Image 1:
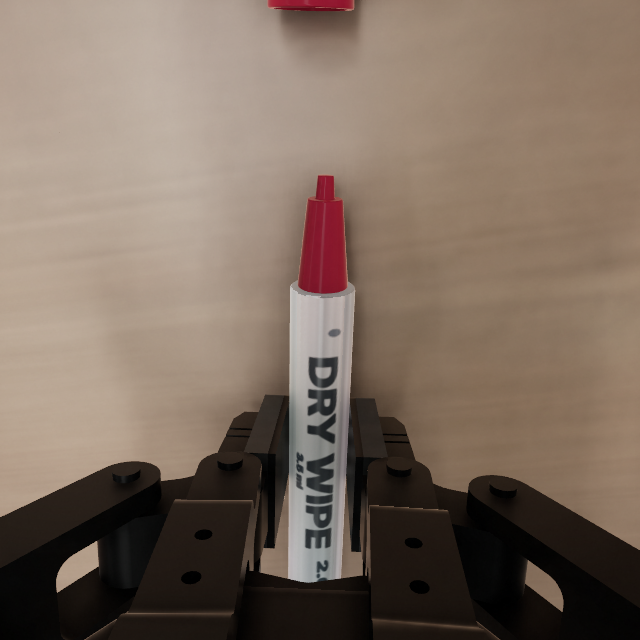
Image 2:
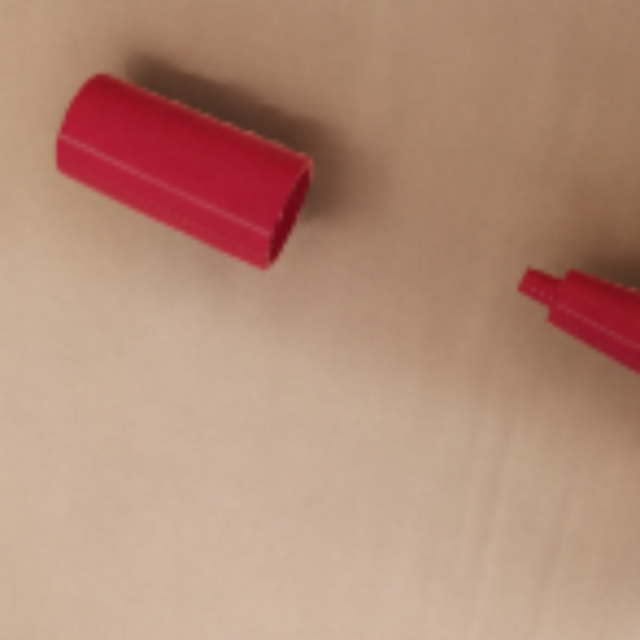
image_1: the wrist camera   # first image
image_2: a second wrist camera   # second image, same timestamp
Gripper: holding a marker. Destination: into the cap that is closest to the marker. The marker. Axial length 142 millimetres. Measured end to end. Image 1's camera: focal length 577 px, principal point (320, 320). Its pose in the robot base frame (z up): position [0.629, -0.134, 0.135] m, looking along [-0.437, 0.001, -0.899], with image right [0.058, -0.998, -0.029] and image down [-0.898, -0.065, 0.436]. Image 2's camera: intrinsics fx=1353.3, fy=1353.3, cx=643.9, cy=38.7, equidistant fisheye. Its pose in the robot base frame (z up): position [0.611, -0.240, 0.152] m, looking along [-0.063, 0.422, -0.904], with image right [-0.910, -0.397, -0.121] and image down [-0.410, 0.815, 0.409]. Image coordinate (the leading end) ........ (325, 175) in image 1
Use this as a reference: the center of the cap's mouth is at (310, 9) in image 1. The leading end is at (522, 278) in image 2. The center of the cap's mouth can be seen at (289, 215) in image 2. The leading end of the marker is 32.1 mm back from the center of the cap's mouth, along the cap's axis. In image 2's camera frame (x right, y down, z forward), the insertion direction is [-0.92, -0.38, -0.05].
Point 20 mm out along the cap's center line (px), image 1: (309, 118)
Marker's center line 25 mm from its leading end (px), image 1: (322, 283)
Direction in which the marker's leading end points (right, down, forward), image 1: [0.02, -0.93, -0.36]
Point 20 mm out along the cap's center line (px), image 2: (426, 273)
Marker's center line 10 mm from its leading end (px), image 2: (591, 309)
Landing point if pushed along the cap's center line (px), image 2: (301, 186)
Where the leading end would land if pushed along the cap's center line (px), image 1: (329, 10)

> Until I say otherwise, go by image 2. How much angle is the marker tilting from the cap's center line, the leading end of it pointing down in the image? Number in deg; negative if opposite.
-3

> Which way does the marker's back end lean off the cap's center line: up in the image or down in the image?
Down

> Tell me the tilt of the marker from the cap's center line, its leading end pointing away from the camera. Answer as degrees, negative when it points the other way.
+4

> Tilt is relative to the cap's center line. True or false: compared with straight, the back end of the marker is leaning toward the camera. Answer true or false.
true

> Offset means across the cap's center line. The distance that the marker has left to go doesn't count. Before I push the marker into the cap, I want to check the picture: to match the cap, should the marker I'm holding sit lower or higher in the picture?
lower

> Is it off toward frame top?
Yes

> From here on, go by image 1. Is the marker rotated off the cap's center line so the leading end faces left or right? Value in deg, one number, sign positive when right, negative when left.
0

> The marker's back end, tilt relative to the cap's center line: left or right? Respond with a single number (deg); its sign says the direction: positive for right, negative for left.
0
